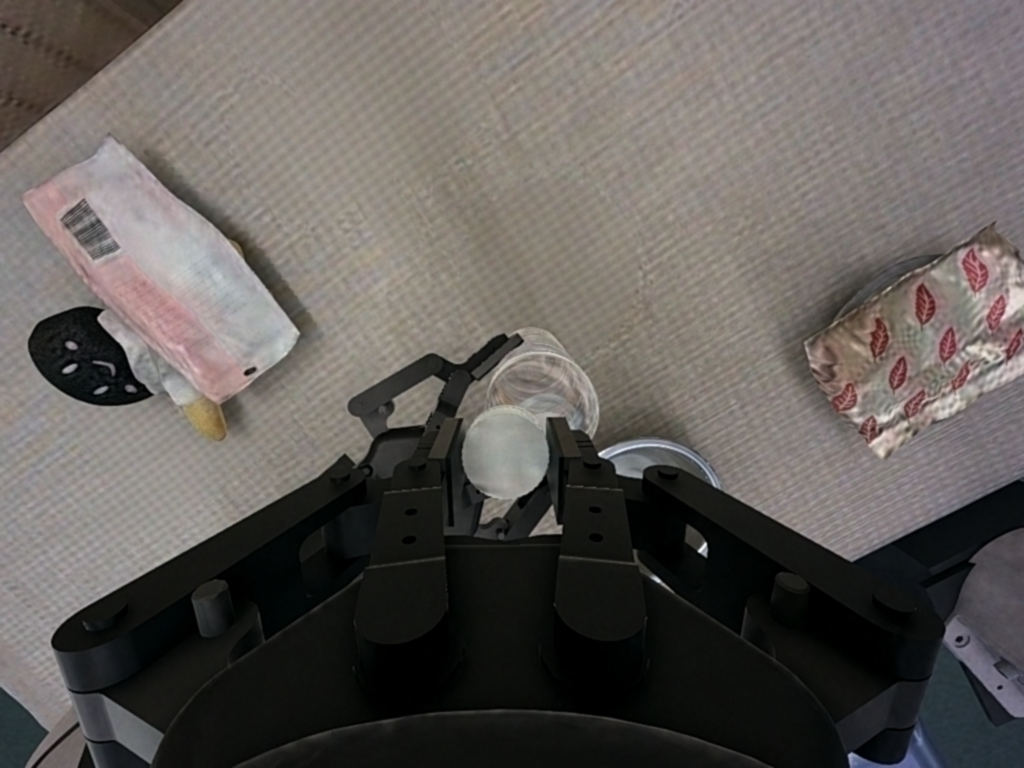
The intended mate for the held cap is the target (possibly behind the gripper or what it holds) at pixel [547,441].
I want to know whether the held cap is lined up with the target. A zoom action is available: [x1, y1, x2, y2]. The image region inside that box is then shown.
[370, 300, 620, 550]
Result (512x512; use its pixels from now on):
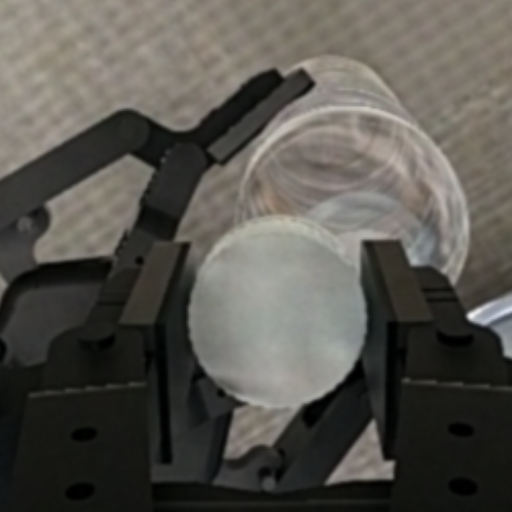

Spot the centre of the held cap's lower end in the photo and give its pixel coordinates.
(278, 298)

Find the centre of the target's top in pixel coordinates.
(363, 290)

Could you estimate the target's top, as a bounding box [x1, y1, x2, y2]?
[300, 229, 427, 349]

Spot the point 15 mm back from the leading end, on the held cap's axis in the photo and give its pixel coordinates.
(276, 319)

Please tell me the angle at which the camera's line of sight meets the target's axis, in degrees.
20.6 degrees

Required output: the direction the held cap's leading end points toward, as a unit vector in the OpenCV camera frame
[0.01, -0.09, 1.00]

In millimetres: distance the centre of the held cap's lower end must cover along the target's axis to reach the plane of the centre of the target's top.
10.2 mm

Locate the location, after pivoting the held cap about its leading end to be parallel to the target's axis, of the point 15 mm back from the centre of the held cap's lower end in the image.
(276, 331)

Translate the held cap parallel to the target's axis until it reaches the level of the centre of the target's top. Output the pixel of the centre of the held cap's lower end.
(279, 280)

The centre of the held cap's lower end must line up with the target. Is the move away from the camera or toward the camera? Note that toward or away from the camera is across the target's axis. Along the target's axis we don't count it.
away

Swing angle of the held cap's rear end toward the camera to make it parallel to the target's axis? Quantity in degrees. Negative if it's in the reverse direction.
-7.5

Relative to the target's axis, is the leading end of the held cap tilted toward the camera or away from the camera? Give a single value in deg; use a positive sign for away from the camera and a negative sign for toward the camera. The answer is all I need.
7.5
